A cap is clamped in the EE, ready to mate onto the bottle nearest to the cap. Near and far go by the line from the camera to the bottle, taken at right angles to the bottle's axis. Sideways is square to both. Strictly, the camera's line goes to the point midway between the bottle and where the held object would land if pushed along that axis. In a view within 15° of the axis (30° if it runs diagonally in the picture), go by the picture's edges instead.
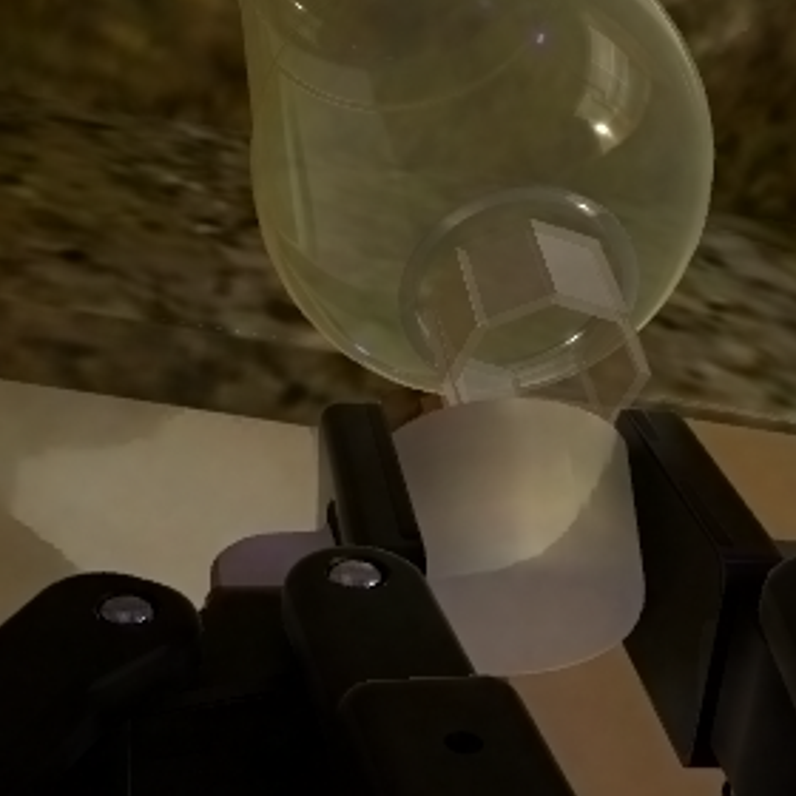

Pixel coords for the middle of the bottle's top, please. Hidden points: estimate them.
(545, 379)
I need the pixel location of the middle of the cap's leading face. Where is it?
(495, 469)
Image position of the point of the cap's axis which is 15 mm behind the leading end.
(506, 590)
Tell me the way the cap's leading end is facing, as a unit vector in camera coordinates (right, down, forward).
[0.05, -0.85, 0.52]
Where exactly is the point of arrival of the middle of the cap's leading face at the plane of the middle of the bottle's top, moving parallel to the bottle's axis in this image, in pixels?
(483, 426)
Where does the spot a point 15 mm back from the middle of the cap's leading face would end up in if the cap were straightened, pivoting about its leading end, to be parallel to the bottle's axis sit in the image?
(520, 561)
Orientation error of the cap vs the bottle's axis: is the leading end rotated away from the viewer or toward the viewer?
toward
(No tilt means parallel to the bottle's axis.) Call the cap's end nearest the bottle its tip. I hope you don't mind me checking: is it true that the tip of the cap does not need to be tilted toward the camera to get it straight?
Yes
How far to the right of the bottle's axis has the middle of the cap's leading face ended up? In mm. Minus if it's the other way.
-7.9
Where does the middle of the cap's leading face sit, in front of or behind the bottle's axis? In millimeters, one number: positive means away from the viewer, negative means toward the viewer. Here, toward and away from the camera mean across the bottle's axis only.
3.8
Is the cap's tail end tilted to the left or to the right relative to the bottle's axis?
left
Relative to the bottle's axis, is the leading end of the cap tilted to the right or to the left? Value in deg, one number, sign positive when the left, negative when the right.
-9
